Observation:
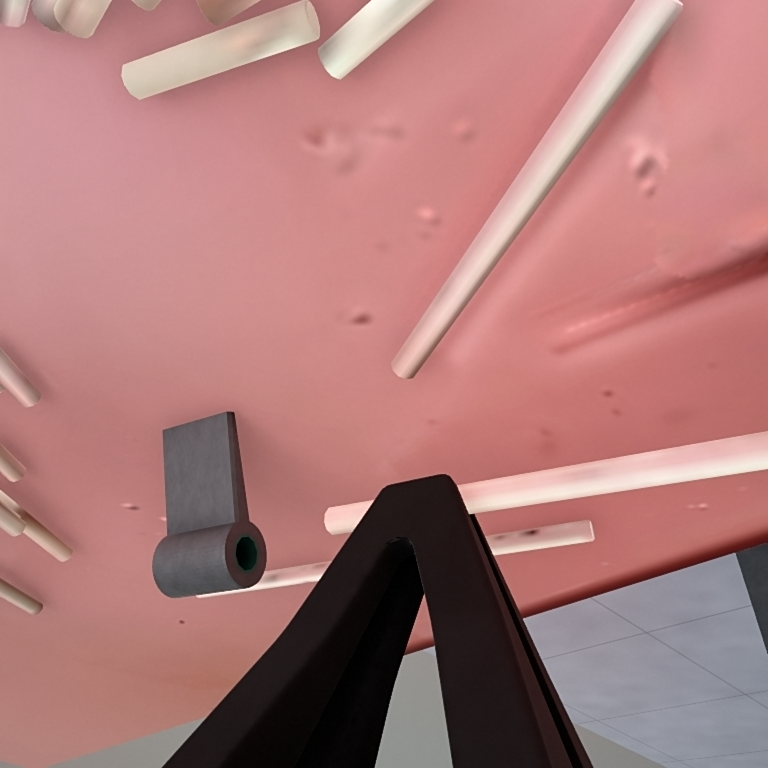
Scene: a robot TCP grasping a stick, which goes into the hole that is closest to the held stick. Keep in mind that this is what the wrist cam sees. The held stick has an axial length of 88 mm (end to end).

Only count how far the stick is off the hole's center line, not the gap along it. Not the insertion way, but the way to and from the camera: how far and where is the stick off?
2 mm too close to the camera
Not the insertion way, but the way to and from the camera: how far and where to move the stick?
2 mm farther from the camera
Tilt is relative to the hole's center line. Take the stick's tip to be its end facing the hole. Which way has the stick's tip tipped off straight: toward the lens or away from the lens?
Away from the lens, by 2°.
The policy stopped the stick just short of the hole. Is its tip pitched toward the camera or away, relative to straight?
Its tip is pitched away from the camera.
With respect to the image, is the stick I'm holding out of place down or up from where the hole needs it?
up
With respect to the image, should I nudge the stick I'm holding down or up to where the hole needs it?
down
